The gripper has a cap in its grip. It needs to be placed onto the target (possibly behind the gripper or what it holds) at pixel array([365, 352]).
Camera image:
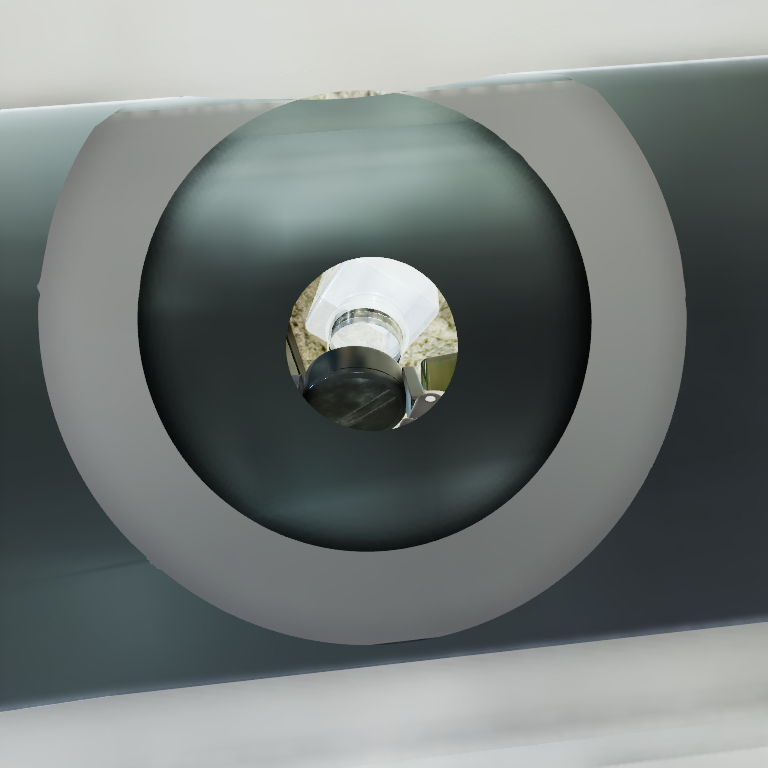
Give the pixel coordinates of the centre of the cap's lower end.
(354, 383)

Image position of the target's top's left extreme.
(326, 346)

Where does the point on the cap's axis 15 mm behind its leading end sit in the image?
(355, 403)

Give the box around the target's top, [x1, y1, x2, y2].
[326, 320, 403, 380]

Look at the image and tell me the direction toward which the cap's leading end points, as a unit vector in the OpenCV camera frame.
[-0.08, -0.72, 0.69]

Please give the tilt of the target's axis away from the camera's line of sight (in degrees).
40°

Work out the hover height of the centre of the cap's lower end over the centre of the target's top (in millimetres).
35 mm

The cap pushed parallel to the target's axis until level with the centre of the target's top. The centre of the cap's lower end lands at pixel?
(361, 343)

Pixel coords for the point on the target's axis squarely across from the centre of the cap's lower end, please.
(359, 391)

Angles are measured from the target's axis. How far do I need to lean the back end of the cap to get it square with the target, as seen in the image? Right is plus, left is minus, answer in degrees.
-8°

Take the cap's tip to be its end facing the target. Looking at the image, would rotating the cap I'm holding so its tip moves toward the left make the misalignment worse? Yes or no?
Yes

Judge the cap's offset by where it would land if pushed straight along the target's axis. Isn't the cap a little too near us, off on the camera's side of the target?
Yes
